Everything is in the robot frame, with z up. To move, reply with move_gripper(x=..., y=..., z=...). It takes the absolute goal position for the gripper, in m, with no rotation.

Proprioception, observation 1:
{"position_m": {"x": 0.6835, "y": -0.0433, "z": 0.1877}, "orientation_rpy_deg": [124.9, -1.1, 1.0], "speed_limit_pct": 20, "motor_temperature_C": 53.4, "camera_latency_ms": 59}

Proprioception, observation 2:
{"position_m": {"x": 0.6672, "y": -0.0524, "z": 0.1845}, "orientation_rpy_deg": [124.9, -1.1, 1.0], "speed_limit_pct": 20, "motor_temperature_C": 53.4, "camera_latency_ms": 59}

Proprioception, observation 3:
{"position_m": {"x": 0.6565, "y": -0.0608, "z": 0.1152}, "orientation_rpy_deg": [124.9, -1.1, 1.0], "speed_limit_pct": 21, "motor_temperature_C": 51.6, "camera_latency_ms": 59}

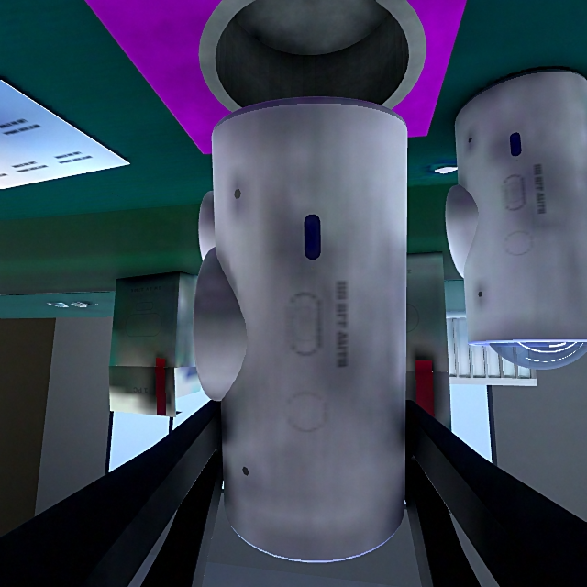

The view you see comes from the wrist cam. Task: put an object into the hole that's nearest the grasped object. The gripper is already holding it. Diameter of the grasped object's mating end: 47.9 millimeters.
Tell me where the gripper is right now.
{"x": 0.6565, "y": -0.0608, "z": 0.1152}
